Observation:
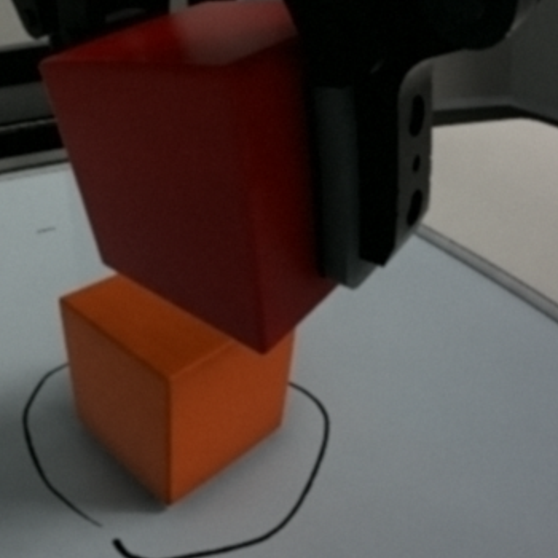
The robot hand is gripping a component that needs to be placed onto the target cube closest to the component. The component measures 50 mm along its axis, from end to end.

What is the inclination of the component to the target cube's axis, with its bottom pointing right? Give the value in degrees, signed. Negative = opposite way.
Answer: +8.2
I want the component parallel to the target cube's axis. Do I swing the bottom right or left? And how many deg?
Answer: 8.2 deg left
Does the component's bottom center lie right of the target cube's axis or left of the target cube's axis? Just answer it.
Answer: right
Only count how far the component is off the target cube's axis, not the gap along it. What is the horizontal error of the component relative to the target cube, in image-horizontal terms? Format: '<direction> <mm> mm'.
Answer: right 18.4 mm
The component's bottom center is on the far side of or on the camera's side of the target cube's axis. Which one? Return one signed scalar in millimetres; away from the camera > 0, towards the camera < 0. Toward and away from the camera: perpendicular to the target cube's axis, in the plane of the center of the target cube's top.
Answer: -18.3
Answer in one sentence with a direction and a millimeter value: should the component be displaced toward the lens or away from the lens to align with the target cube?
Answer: It should be displaced 18.3 mm away from the lens.
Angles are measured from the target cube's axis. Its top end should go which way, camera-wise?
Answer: Away from the camera.
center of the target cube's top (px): [177, 298]
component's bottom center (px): [250, 246]
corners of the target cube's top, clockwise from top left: [56, 296], [182, 243], [301, 297], [167, 380]
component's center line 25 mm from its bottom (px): [235, 144]
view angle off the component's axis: 55.9 deg
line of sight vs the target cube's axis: 58.1 deg
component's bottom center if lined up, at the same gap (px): [174, 215]
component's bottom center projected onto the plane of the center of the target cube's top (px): [245, 337]
